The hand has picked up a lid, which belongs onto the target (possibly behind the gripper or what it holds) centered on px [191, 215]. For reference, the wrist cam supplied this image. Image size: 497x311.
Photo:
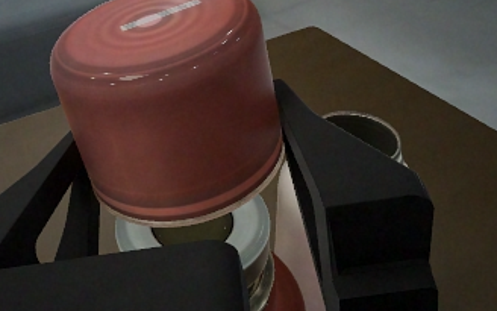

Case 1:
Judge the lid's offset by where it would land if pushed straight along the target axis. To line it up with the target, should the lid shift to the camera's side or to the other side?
the camera's side

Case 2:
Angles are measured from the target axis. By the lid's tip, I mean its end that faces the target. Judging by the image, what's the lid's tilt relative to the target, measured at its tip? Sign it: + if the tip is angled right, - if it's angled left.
9.4°

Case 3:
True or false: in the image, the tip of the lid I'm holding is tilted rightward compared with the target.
True
